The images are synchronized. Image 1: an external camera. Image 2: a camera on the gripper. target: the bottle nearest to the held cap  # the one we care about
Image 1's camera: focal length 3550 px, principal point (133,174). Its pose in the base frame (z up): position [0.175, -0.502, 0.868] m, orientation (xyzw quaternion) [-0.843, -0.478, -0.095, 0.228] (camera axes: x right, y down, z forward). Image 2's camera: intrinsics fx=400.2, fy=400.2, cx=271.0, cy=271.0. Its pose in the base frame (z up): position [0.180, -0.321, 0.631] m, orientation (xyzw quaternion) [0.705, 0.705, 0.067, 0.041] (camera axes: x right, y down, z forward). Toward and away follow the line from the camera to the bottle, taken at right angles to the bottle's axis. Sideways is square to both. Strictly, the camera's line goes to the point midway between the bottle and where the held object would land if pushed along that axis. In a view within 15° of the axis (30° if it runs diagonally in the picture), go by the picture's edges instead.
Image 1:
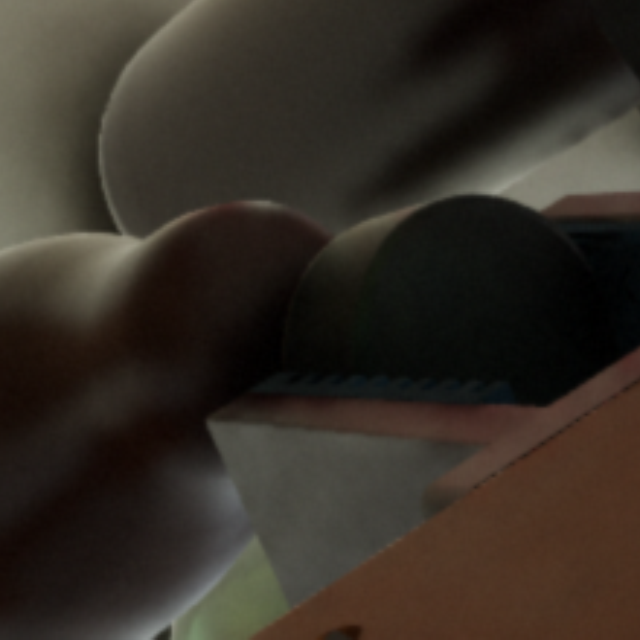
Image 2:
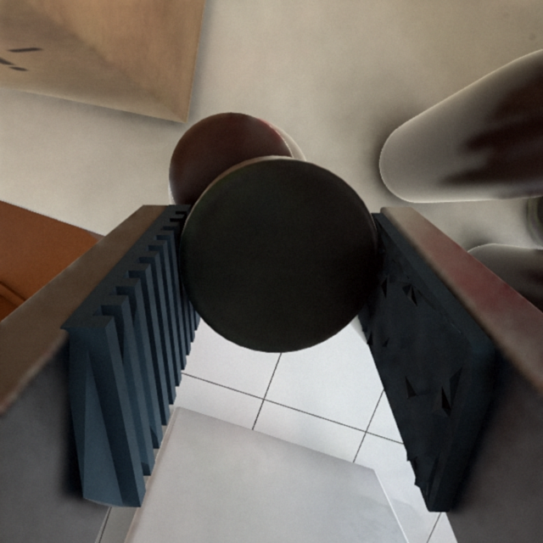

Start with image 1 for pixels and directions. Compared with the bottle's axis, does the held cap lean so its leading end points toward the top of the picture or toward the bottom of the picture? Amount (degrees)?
up, 9°

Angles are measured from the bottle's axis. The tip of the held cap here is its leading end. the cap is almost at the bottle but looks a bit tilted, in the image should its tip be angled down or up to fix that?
its tip should be angled down.

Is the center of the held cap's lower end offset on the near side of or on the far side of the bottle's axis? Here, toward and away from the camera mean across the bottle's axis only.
far side

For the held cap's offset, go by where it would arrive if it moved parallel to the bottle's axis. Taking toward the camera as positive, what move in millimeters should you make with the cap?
8.3 mm

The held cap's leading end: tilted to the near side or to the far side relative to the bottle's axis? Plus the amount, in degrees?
near side, 3°

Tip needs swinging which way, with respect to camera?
Away from the camera.
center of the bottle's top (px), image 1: (275,311)
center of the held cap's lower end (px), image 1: (411,368)
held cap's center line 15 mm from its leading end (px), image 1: (496,348)
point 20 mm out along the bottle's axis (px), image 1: (361,257)
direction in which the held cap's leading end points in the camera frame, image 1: [-0.49, 0.18, 0.85]
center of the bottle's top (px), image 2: (231,177)
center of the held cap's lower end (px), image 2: (273,242)
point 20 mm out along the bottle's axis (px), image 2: (222,166)
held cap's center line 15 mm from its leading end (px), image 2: (281,265)
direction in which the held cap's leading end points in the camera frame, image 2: [-0.08, -0.30, 0.95]
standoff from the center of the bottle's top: 3.4 mm
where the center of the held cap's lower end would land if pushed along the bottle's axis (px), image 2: (272,240)
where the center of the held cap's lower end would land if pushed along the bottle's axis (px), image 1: (396,376)

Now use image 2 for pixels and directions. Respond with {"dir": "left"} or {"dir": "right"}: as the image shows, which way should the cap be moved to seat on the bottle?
{"dir": "left"}

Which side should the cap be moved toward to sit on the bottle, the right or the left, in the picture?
left

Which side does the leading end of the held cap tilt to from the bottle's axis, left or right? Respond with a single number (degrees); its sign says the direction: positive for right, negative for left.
-3

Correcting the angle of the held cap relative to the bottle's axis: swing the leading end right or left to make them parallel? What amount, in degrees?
right, 3°
